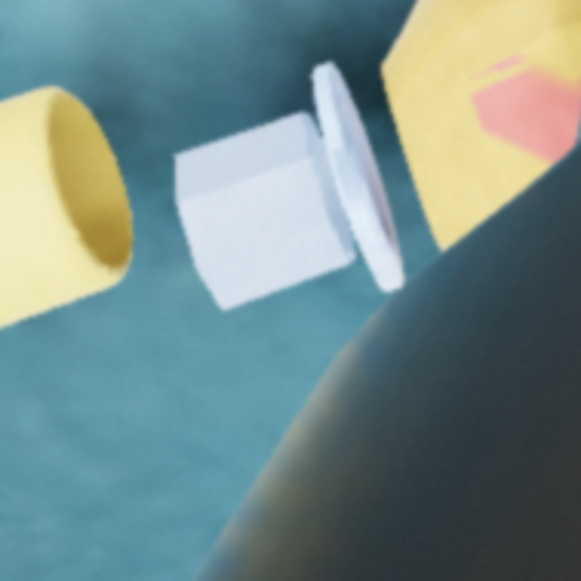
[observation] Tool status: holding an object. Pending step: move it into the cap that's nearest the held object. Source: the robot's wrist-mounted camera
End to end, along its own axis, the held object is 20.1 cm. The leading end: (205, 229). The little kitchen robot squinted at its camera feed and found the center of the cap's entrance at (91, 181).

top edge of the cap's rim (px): (63, 95)
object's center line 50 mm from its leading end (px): (541, 111)
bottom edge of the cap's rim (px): (120, 268)
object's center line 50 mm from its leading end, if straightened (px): (540, 107)
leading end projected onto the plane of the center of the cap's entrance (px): (118, 261)
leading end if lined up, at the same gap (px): (179, 150)
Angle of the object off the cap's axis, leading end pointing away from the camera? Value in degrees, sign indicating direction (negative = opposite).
-1
